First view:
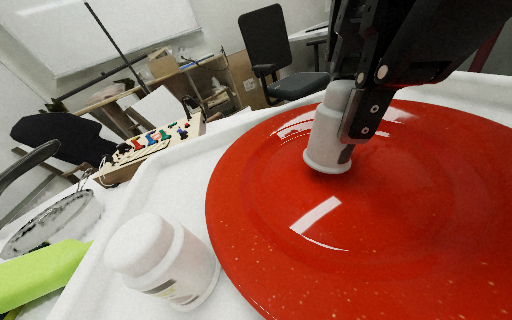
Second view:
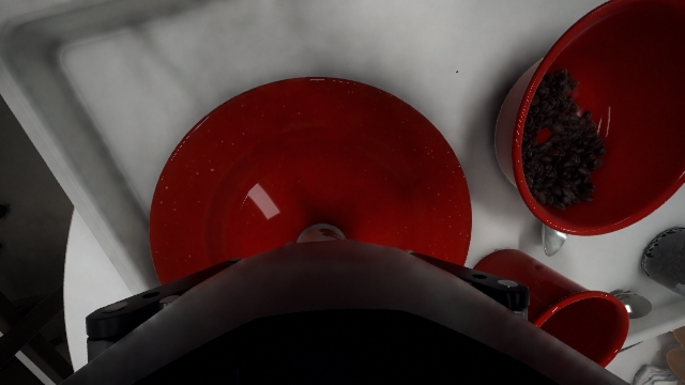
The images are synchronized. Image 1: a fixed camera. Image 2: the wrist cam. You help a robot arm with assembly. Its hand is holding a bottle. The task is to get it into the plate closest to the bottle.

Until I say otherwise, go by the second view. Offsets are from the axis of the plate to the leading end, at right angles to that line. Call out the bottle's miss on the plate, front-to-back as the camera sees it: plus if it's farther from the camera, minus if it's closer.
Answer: +3 mm
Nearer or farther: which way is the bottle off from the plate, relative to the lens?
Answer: Farther
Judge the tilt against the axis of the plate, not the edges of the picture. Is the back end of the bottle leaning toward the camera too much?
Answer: Yes
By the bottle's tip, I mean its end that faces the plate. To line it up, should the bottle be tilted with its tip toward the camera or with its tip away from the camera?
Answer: Tilt it 15° with its tip toward the camera.
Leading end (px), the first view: [325, 159]
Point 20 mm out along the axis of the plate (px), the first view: [329, 148]
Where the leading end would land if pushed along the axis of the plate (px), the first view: [325, 163]
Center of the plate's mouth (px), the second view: [324, 243]
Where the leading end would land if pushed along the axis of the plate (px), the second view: [321, 246]
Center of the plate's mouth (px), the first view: [329, 164]
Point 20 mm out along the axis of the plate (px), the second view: [325, 254]
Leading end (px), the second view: [321, 250]
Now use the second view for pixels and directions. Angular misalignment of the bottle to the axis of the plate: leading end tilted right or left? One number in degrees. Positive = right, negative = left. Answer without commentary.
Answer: 1
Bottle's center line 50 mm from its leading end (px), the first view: [341, 109]
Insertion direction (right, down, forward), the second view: [-0.13, -0.26, 0.96]
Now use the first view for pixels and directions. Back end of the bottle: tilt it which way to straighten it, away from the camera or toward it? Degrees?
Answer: Toward the camera, 6°
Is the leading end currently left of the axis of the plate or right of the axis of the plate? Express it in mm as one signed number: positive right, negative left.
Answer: -4
